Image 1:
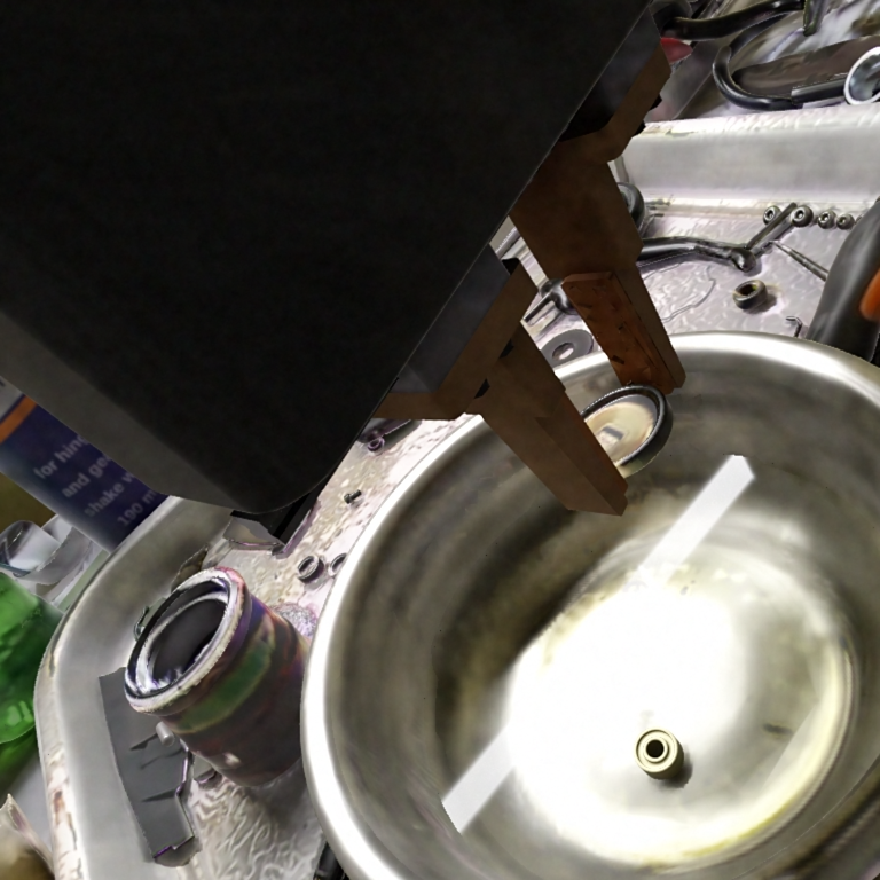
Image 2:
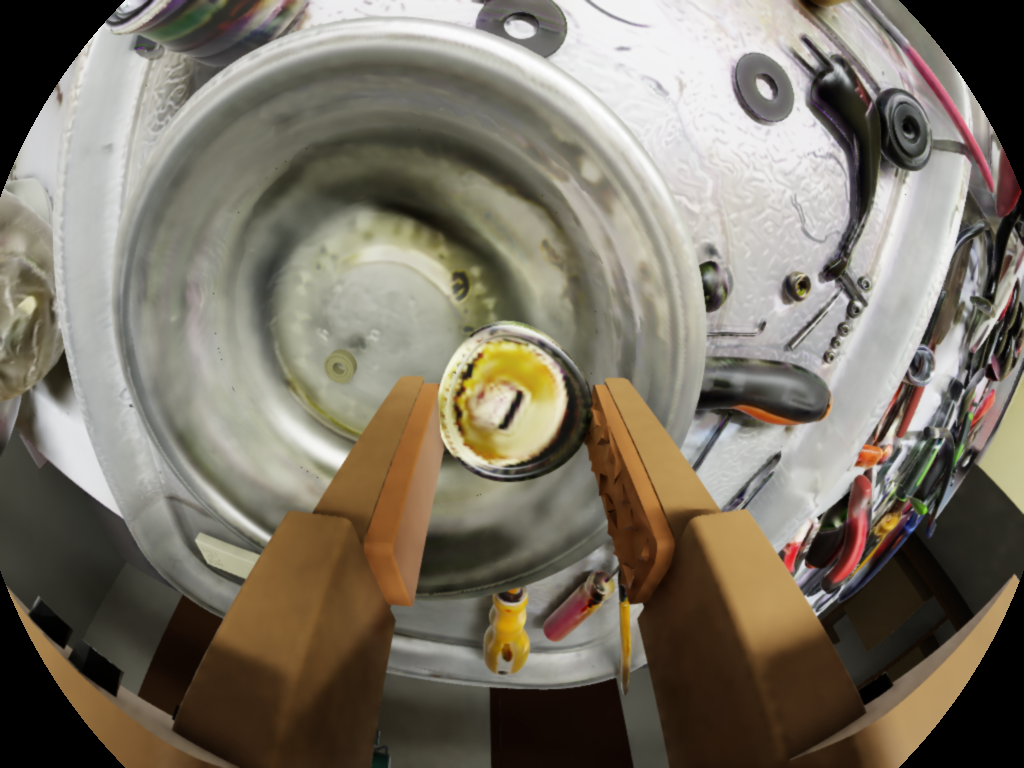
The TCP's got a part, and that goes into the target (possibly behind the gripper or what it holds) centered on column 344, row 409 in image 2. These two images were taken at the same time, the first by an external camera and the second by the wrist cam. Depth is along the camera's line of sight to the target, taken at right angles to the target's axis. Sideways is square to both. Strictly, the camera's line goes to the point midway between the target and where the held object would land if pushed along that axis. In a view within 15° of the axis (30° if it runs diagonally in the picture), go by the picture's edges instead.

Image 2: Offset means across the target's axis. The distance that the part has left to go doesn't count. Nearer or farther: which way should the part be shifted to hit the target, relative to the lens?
Farther
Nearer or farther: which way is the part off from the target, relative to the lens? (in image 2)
Nearer
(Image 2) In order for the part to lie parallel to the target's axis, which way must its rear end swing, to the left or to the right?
Right
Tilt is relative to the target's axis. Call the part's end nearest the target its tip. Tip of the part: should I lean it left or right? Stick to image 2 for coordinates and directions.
Left.
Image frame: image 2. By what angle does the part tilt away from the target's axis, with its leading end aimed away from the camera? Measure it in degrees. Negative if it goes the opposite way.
7
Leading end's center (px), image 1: [616, 441]
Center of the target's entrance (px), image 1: [578, 573]
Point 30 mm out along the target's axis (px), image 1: [507, 482]
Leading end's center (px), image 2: [509, 400]
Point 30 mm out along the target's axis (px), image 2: [279, 524]
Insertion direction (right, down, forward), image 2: [-0.04, -0.47, 0.88]
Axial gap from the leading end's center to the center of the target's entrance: 3.5 mm
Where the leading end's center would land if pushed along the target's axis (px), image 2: [509, 390]
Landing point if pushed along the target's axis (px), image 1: [623, 451]
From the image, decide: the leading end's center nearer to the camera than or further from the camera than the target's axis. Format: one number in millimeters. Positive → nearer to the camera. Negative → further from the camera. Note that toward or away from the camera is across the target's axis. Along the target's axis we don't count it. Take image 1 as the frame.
-23.3
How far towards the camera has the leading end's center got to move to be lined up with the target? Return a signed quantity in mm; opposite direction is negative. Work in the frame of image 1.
23.3
